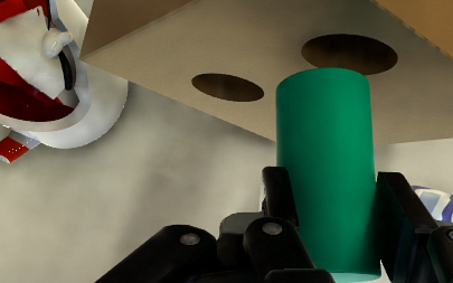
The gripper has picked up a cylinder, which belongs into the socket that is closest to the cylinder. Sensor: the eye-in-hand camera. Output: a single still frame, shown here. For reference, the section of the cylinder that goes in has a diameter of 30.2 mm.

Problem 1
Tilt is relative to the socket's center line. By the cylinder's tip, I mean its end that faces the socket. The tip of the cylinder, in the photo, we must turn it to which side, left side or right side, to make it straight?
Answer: right
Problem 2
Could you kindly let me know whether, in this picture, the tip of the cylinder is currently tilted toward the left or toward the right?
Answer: The tip is tilted toward the left.
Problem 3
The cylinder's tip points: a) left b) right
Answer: a
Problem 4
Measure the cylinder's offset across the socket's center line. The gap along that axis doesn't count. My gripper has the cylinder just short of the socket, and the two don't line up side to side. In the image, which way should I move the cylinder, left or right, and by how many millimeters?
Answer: Right, 7 mm
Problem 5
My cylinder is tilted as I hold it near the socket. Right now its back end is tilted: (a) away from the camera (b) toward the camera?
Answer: b
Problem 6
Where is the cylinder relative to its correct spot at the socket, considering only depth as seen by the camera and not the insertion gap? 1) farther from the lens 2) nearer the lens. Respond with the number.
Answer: 2
